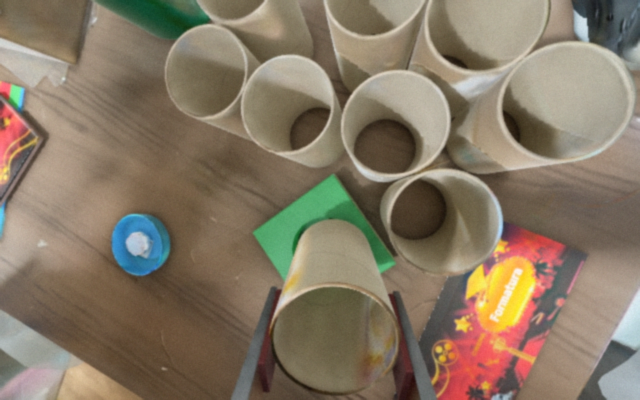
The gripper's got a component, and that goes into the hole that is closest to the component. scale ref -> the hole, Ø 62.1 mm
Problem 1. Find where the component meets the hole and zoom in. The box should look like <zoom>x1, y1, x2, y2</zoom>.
<zoom>250, 150, 450, 350</zoom>
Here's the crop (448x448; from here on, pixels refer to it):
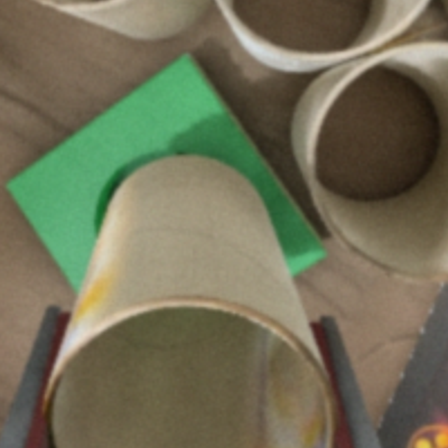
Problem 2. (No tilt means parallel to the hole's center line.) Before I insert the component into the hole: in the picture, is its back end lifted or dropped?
Dropped
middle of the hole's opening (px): [167, 226]
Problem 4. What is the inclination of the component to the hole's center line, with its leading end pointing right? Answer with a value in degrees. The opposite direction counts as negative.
-8
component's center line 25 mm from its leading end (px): [187, 266]
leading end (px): [186, 234]
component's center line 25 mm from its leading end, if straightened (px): [175, 253]
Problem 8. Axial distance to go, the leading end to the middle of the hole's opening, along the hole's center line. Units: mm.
Can't tell exactly from this far: about 2 to 27 mm. A closer look would help.
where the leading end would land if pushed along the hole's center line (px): [193, 221]
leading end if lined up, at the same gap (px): [157, 239]
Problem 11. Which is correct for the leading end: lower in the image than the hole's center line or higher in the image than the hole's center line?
higher
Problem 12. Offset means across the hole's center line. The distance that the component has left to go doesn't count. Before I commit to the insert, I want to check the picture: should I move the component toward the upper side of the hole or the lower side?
Move it toward the lower side in the picture.
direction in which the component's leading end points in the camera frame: [0.05, -0.22, 0.98]
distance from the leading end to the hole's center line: 11 mm
